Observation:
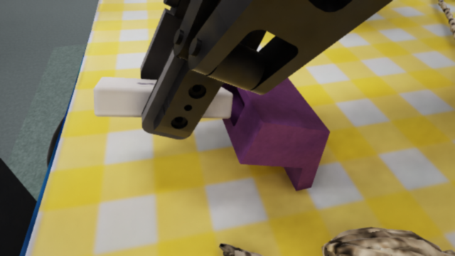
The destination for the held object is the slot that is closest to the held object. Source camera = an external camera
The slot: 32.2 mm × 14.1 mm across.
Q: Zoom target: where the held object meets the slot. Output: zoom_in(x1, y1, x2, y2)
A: zoom_in(50, 0, 300, 250)
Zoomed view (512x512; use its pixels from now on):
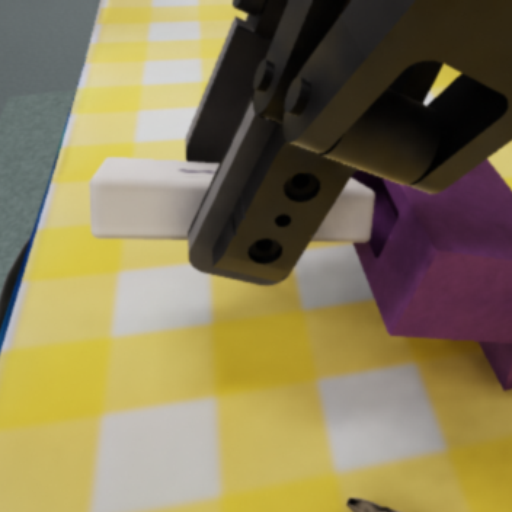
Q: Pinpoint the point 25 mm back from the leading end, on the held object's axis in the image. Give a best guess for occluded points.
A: [255, 199]
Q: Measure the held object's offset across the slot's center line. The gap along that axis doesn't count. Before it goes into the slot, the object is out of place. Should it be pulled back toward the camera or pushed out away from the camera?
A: Pulled back
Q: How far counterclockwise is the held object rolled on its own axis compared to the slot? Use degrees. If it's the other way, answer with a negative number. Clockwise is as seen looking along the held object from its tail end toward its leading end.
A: 23
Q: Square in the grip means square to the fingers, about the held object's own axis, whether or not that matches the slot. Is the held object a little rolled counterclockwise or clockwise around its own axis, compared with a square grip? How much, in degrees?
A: 25° counterclockwise
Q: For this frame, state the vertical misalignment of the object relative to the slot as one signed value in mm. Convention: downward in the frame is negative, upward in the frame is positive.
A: -1.8 mm
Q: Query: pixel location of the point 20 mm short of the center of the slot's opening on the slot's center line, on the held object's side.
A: [294, 185]
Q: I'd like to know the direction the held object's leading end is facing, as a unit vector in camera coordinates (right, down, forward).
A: [0.95, 0.00, 0.32]
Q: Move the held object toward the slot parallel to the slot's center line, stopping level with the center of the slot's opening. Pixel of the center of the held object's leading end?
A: [365, 205]
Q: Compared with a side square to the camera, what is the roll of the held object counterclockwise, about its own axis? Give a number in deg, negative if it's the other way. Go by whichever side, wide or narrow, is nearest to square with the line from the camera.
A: -12
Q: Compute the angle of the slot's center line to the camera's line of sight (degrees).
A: 65
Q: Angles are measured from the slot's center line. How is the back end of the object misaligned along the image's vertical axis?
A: Tilted down
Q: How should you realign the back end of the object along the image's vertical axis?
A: Tilt it up
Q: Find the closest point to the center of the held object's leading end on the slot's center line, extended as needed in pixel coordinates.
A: [358, 196]
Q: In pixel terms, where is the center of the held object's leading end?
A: [355, 203]
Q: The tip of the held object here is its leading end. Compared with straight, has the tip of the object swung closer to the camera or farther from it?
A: closer
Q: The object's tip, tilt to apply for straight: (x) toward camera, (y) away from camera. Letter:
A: y
